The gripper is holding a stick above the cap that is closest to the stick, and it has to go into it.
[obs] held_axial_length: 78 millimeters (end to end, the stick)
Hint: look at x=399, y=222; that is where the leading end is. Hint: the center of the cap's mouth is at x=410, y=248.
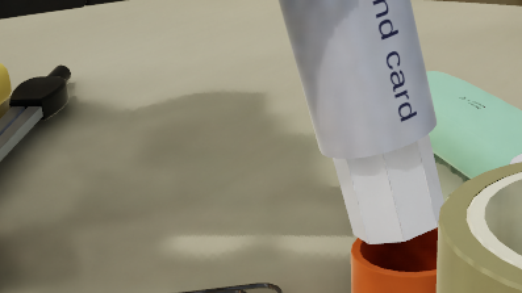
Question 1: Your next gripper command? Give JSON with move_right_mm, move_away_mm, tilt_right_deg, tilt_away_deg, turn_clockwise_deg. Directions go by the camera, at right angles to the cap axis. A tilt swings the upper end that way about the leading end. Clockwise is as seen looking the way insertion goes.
{"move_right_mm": 1.9, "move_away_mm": -0.2, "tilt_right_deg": 13, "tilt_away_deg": -1, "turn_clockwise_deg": 0}
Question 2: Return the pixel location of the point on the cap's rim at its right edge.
x=461, y=249
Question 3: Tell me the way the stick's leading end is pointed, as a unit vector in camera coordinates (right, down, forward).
[0.24, 0.87, 0.44]
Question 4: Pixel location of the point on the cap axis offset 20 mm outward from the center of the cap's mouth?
x=411, y=143
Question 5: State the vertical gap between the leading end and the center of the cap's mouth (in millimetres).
5.0 mm
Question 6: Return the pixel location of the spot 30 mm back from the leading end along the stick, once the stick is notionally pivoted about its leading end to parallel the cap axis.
x=401, y=55
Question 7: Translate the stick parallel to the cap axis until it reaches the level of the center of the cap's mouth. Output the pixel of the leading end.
x=399, y=248
